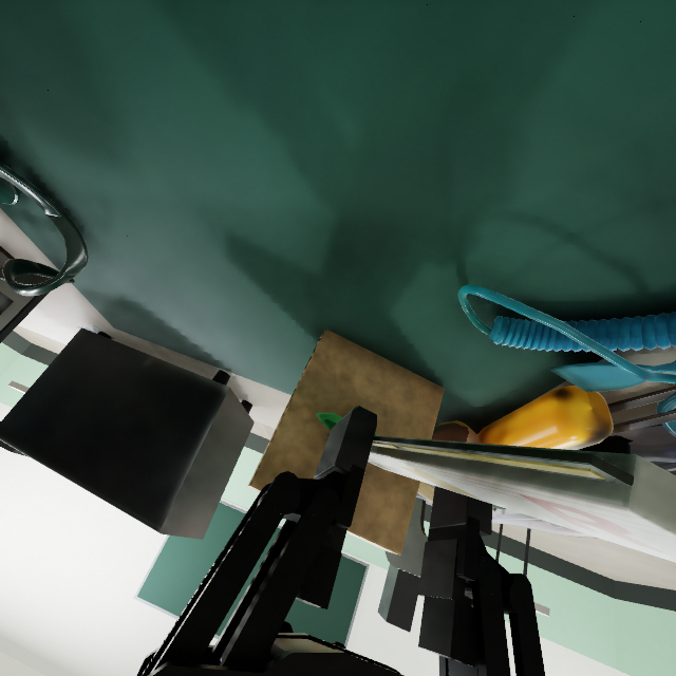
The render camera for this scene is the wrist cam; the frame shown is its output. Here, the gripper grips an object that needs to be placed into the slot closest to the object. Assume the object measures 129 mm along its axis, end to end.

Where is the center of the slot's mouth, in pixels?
(350, 430)
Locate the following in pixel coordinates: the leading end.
(357, 448)
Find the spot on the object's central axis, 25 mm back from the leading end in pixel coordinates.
(376, 452)
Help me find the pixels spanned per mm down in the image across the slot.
2.3
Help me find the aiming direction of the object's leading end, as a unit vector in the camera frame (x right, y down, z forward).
[-0.23, 0.23, 0.94]
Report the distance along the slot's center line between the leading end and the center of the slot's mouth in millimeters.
2.5 mm
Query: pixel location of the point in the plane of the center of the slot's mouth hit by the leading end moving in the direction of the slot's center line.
(355, 449)
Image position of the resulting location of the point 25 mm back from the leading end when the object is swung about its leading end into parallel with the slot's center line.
(378, 440)
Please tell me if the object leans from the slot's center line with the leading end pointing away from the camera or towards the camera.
away
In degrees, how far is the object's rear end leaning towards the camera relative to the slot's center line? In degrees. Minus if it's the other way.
6
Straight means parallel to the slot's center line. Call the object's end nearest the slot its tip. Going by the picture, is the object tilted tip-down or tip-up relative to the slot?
tip-up
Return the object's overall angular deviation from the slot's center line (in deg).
10
